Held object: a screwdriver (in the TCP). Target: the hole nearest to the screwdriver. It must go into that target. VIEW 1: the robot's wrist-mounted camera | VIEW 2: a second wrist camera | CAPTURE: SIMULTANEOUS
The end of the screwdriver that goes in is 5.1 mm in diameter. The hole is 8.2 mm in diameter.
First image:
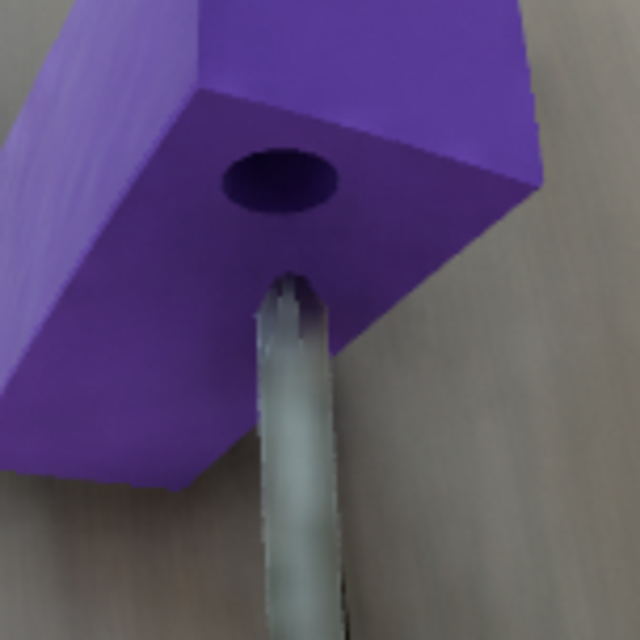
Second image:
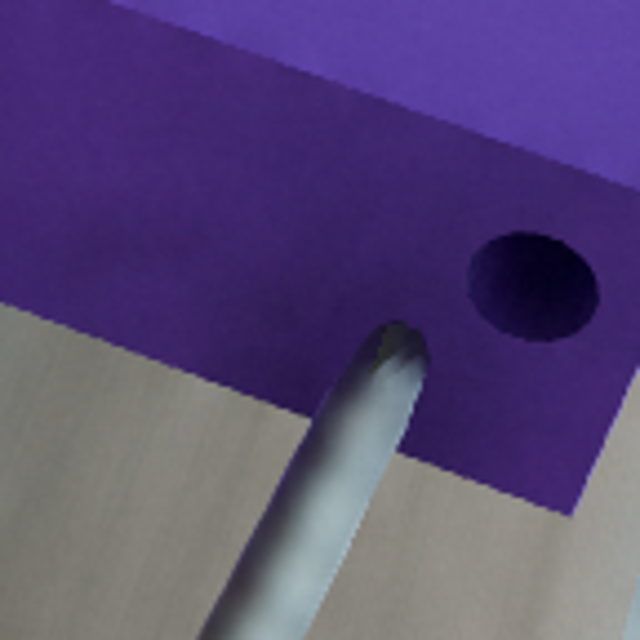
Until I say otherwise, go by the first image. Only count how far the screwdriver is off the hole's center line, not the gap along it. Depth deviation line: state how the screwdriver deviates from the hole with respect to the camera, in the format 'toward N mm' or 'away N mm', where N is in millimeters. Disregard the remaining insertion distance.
away 7.2 mm
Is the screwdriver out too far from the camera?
Yes
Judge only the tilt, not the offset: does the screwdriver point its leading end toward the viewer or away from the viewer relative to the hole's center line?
Toward
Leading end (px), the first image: x=289, y=274
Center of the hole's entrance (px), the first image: x=280, y=182
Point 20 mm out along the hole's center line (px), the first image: x=286, y=440
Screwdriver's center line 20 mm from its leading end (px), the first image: x=300, y=532
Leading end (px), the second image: x=407, y=329
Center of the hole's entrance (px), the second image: x=531, y=287
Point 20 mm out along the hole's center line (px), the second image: x=456, y=493
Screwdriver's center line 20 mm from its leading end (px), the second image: x=298, y=540
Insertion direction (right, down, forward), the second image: [0.35, -0.60, 0.72]
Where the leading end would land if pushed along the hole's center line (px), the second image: x=420, y=297
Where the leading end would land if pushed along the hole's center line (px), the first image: x=288, y=236
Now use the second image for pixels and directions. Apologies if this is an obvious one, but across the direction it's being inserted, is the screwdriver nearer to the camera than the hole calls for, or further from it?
further
